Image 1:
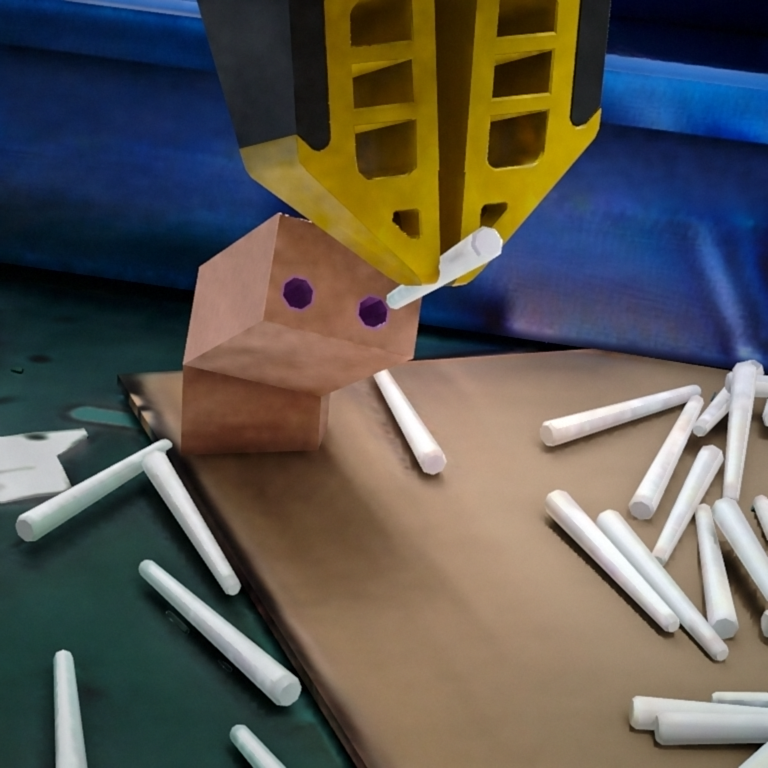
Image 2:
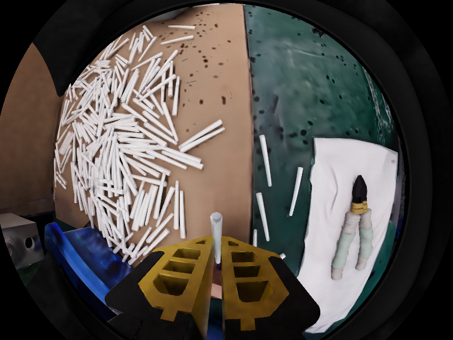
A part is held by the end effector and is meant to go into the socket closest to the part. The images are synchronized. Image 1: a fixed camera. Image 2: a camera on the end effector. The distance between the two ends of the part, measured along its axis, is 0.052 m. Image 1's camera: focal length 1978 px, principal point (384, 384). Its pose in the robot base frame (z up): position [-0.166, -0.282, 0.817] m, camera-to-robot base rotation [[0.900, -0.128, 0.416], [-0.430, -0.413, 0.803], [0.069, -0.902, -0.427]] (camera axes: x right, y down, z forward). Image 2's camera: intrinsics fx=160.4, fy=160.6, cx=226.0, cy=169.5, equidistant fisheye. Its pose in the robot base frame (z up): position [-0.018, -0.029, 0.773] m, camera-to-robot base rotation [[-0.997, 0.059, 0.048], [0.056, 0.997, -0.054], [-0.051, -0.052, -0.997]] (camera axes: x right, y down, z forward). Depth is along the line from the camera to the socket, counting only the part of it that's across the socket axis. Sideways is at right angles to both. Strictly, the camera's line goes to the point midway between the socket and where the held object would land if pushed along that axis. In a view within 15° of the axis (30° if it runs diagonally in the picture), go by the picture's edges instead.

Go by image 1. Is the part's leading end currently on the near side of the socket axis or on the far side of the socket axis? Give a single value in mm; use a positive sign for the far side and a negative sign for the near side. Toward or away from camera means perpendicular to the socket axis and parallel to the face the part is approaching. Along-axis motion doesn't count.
0.5

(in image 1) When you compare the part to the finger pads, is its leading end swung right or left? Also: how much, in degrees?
0°
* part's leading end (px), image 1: (393, 301)
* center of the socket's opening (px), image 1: (373, 312)
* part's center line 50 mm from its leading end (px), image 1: (484, 244)
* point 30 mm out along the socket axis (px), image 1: (436, 280)
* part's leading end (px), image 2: (218, 262)
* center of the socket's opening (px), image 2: (220, 266)
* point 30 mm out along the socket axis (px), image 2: (215, 247)
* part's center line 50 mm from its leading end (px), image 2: (216, 217)
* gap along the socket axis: 9.3 mm
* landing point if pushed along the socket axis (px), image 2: (219, 267)
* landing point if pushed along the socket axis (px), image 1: (374, 310)
